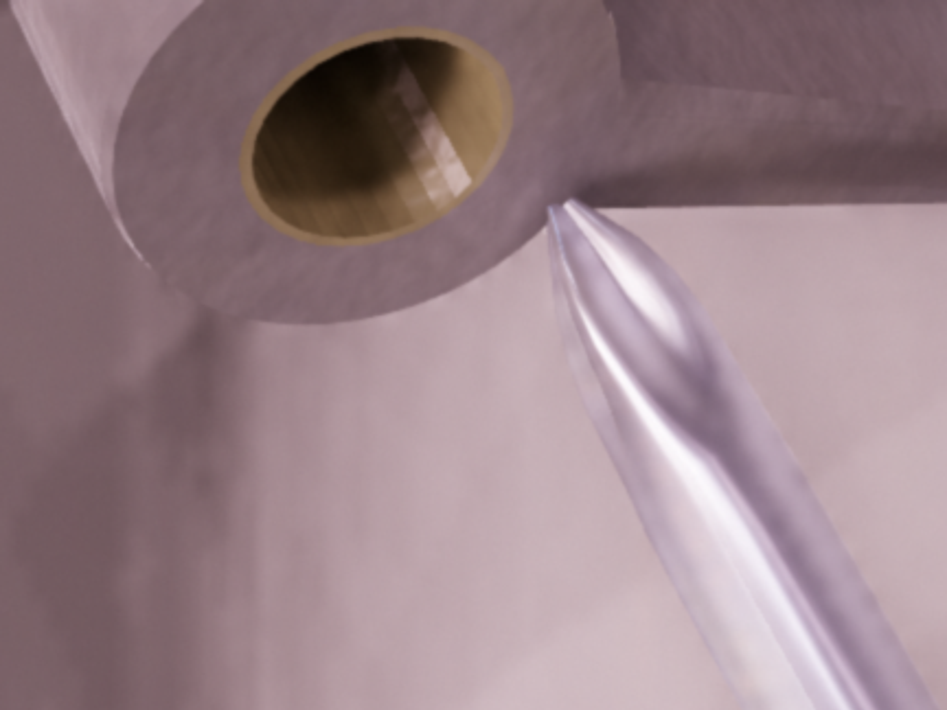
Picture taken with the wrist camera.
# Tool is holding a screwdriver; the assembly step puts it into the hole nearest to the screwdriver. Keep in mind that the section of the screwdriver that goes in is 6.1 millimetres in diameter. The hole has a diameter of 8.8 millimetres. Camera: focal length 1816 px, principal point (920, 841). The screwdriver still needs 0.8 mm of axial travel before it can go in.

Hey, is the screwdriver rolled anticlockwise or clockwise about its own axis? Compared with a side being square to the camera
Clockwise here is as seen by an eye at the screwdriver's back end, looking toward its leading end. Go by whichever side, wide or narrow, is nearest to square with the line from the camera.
Clockwise
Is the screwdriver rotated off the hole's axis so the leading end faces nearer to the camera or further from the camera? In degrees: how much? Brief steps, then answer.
If it were straight, the screwdriver would be seen about 54° from end-on
It's seen about 57° from end-on
Its back end leans 57 - 54 = 3° further from the camera, so its leading end points nearer to the camera
=> Nearer, 3°
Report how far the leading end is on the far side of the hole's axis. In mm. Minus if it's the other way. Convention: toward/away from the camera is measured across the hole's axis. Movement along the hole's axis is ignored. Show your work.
Leading end at (561, 212), hole at (381, 142)
Gap along the axis ≈ 0.8 mm
Pushed straight in, it lands at (552, 196)
Its miss has a component of 126.9 px further from the camera
Scale that way ≈ 18.98 px/mm
Offset = 126.9 / 18.98 = 6.7 mm
=> 6.7
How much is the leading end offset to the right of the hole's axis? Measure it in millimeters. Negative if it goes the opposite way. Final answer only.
4.4
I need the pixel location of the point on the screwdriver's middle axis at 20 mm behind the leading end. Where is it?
(812, 657)
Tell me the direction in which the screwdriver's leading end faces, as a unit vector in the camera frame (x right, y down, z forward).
[-0.48, -0.85, 0.19]
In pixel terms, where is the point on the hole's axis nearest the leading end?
(391, 160)
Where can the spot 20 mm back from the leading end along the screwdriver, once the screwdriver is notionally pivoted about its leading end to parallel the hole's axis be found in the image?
(807, 647)
